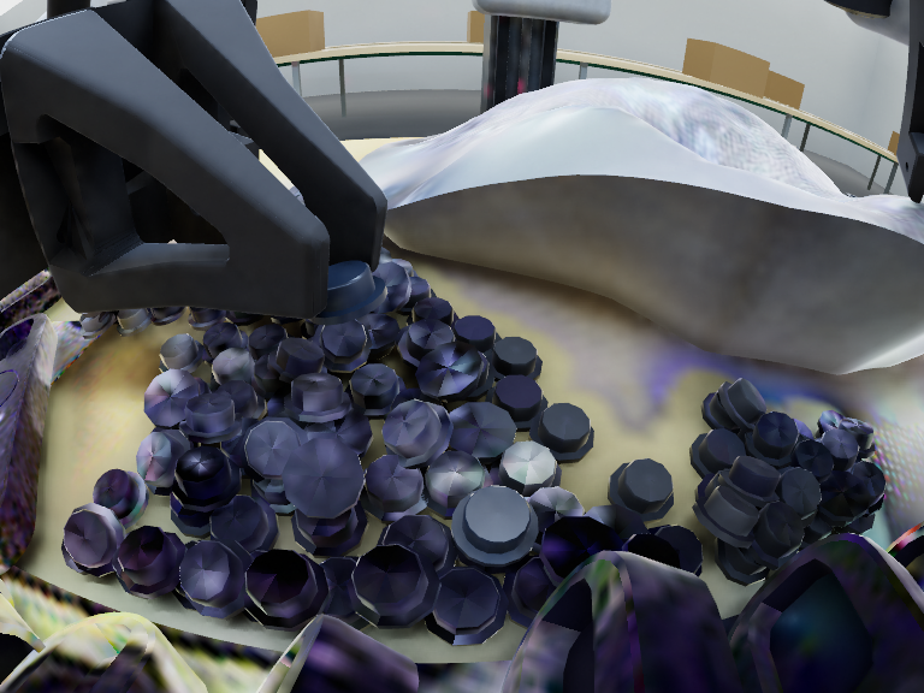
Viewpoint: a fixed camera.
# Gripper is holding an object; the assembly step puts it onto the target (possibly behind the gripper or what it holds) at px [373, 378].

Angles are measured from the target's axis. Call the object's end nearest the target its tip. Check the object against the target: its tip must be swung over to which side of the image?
Left

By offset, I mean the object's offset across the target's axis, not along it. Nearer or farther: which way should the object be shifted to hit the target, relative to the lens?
Farther

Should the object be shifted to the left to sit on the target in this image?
No

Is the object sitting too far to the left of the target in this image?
Yes

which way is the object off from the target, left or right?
left

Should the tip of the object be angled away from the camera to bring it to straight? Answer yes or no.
yes
